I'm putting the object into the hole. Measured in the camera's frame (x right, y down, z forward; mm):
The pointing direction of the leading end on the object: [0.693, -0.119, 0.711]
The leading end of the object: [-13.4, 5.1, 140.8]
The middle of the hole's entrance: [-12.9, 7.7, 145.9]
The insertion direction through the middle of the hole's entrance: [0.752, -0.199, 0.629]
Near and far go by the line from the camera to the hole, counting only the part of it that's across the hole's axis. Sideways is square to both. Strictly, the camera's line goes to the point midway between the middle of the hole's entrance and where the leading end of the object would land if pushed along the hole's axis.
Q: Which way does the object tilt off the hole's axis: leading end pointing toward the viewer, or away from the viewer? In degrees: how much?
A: Away, 7 degrees
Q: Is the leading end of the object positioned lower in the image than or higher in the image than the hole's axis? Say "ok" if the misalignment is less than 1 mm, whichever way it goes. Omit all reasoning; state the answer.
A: Higher
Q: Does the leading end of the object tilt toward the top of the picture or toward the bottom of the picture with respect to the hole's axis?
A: Down
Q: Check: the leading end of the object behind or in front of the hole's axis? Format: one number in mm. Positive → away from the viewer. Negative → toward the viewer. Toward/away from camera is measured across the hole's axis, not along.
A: -4
